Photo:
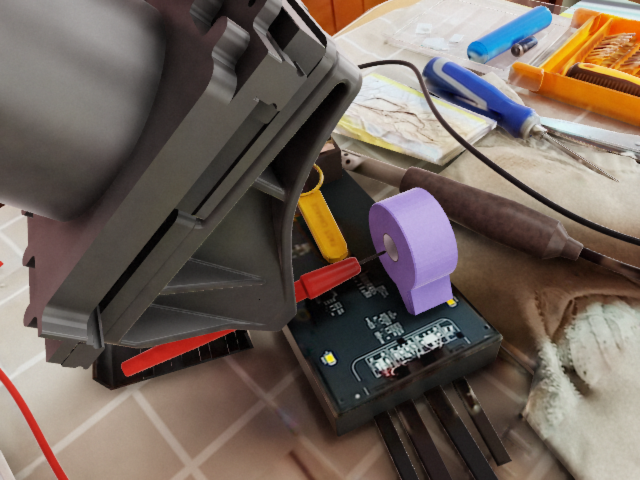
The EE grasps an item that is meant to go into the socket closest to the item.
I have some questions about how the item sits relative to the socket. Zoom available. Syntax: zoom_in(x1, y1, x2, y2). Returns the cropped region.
zoom_in(330, 190, 430, 290)
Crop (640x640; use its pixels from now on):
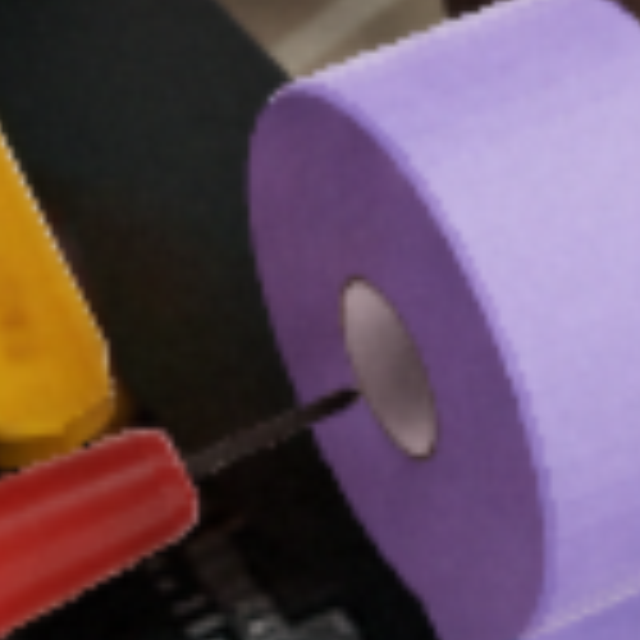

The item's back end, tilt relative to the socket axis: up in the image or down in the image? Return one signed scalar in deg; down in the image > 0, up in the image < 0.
+2

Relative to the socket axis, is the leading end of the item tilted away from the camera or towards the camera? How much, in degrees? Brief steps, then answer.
If it were straight, the item would be seen about 70° from end-on
It's seen about 79° from end-on
Its back end leans 79 - 70 = 9° away from the camera, so its leading end points towards the camera
So: 9° towards
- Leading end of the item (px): (368, 387)
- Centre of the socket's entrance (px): (387, 369)
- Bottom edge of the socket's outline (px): (423, 453)
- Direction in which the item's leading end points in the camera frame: [0.91, -0.41, 0.08]
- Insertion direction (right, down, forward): [0.91, -0.36, 0.23]
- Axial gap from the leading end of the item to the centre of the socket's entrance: 1.0 mm
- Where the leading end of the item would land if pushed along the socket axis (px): (382, 381)
